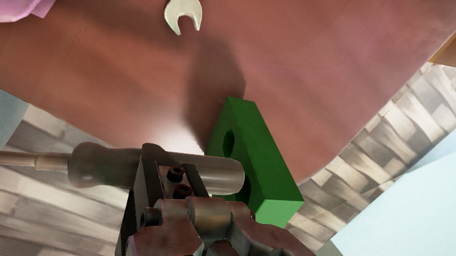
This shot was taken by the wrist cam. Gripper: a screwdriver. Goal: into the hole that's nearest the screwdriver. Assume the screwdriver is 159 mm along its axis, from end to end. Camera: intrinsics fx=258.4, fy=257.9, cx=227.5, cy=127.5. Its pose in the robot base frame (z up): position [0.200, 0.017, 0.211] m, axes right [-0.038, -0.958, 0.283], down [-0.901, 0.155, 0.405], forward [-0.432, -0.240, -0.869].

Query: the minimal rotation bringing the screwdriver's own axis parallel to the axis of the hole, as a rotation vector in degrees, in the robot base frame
[-5, 2, 3]

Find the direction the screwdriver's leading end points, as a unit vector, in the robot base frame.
[-0.38, -0.92, -0.09]

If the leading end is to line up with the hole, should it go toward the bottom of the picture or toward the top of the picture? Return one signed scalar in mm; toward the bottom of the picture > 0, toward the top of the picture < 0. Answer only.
+7.5

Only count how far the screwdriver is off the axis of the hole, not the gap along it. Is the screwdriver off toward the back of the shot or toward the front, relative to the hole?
Toward the front

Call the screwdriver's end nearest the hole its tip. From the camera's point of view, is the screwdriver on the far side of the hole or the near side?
The near side

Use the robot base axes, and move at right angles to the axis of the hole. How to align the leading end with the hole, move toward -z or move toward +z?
-z

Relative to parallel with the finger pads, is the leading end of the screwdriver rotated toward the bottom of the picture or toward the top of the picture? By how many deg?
up, 0.8 degrees

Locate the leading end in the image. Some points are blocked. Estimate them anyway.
[239, 177]

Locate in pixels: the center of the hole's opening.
[242, 190]

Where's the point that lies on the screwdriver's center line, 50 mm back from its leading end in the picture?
[151, 169]

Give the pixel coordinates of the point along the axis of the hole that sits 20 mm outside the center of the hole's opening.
[212, 188]

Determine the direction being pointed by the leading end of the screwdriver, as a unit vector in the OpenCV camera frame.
[0.87, 0.16, 0.46]

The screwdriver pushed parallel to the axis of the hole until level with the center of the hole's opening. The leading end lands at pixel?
[251, 178]

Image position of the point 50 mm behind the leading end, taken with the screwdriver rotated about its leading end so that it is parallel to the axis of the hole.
[150, 169]
